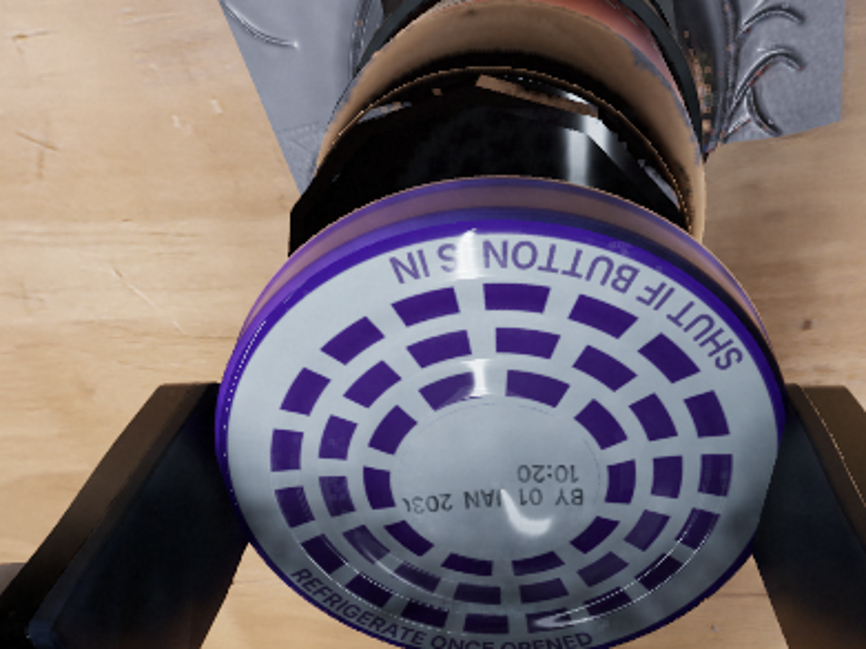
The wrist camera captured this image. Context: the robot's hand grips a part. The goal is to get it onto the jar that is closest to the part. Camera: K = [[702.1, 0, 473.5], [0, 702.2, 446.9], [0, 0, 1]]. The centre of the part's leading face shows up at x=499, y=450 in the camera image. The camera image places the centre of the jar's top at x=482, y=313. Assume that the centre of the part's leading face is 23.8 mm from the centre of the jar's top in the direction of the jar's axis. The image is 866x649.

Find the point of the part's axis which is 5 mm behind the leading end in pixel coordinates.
x=498, y=475
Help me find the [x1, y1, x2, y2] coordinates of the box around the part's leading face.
[230, 175, 778, 622]
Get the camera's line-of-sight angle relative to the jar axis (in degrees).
28°
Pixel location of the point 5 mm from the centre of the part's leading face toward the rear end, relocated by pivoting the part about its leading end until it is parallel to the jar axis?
x=494, y=475
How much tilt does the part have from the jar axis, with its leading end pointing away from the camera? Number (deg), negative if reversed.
+2
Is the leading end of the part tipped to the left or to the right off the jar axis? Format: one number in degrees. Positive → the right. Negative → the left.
-5
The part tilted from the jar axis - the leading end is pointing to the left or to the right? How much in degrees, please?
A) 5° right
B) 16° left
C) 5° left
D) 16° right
C
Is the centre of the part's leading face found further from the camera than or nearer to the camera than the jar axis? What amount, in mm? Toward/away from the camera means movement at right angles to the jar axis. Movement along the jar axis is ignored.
further, 6 mm
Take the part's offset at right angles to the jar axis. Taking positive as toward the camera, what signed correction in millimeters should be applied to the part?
+6 mm
